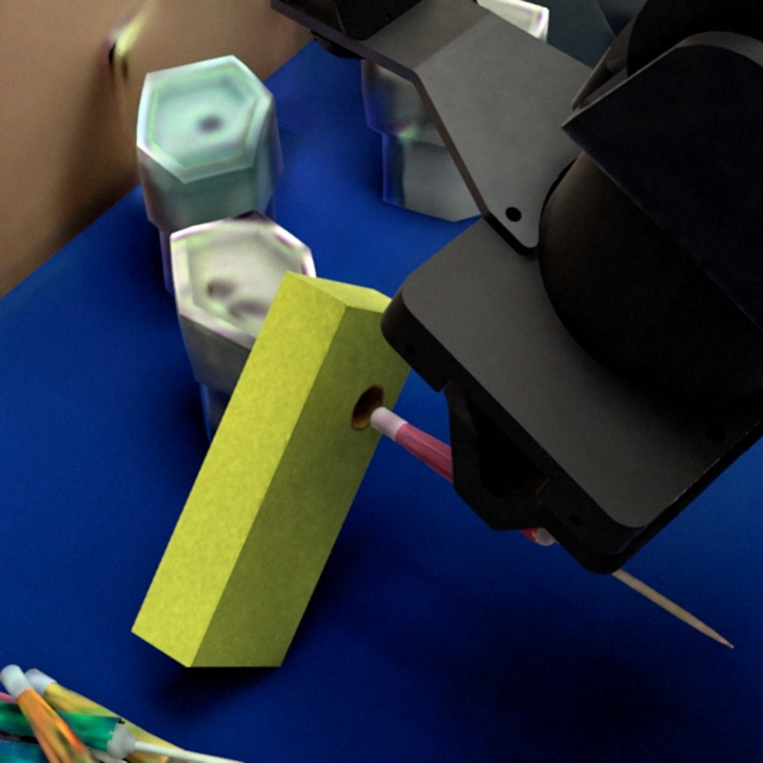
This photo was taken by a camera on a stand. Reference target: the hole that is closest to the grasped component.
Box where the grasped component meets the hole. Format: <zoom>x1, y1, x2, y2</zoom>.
<zoom>350, 350, 490, 490</zoom>
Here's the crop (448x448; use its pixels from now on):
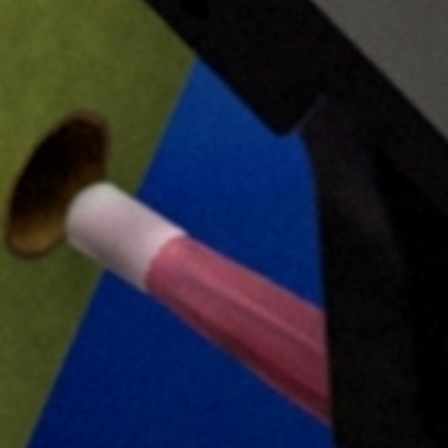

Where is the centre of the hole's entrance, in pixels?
(56, 184)

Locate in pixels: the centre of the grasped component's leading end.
(79, 207)

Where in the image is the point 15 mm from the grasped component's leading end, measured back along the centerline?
(238, 310)

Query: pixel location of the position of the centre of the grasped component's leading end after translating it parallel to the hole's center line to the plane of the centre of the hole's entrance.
(62, 197)

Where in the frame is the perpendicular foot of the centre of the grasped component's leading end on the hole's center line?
(73, 194)

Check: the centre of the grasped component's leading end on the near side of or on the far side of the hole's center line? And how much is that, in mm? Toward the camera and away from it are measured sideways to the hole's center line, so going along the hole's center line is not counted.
1.6 mm to the far side

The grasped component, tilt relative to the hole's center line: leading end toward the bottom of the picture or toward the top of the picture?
Up

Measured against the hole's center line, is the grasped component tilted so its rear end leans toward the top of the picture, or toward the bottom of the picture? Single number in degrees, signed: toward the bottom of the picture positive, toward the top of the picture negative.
+4

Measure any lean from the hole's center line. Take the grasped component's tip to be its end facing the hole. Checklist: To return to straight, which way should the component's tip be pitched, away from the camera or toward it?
The tip should be pitched 4° away from the camera.
